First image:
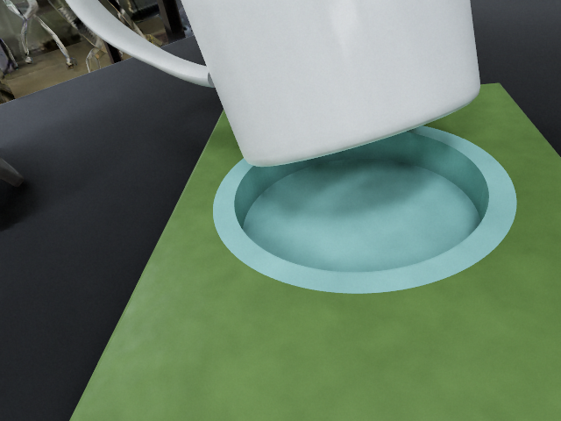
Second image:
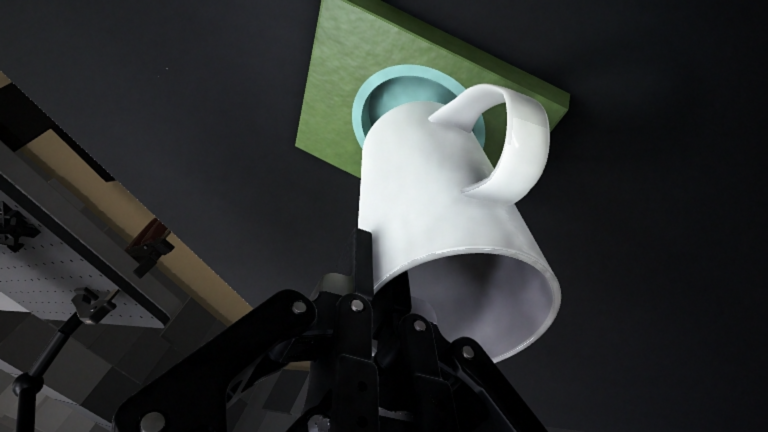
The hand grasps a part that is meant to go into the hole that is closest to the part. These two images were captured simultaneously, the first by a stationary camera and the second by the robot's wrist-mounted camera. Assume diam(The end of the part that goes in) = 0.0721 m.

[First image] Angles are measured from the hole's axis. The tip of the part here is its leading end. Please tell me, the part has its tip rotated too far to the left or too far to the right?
Too far to the right.
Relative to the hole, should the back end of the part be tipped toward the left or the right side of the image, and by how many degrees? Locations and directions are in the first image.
Toward the right side, 13 degrees
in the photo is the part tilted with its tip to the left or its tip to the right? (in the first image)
right
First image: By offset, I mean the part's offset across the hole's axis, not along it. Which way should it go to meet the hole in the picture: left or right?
Left
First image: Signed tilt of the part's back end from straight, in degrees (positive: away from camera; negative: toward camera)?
+21°
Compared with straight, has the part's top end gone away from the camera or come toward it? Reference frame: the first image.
Away
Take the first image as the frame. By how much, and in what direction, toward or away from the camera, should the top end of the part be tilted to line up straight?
21° toward the camera
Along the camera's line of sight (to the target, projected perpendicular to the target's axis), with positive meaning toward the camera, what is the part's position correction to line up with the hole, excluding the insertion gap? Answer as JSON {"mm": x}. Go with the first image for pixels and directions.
{"mm": 6.7}
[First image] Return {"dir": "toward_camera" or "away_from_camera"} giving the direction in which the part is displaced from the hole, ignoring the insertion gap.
{"dir": "away_from_camera"}
